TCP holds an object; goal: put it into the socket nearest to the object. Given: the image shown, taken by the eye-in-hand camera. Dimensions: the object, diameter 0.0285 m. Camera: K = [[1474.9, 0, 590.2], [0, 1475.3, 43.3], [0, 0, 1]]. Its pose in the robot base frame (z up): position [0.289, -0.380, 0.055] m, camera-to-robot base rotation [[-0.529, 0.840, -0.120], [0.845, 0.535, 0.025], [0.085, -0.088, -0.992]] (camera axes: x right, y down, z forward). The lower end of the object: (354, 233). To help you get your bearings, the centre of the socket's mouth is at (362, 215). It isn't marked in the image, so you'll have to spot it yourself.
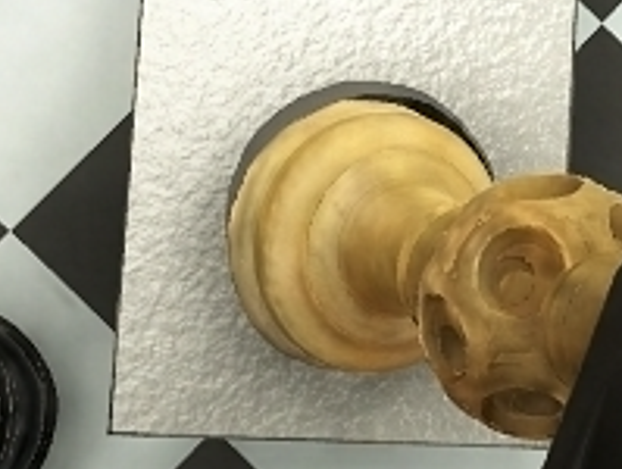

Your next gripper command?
Swing the object's back end 26° left and 5° up in the image, pivoting on its leading end. Shift the object 1.7 mm up in the image. Then guide it straight in.
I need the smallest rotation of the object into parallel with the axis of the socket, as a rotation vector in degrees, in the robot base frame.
[25, 10, 0]
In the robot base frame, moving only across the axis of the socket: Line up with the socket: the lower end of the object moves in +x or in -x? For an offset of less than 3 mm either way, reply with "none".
none
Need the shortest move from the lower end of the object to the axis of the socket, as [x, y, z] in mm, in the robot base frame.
[-1.6, -0.6, 0.0]
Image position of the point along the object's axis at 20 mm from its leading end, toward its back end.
(435, 259)
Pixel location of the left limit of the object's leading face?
(221, 242)
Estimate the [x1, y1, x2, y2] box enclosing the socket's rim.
[226, 79, 498, 353]
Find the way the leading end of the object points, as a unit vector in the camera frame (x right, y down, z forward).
[-0.52, -0.01, 0.85]
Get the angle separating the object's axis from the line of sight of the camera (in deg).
24
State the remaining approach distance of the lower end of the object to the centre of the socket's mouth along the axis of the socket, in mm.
Unclear when looking along the axis: roughly 0 to 17 mm. A side view would help.
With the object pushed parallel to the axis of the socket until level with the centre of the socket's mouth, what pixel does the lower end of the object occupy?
(359, 230)
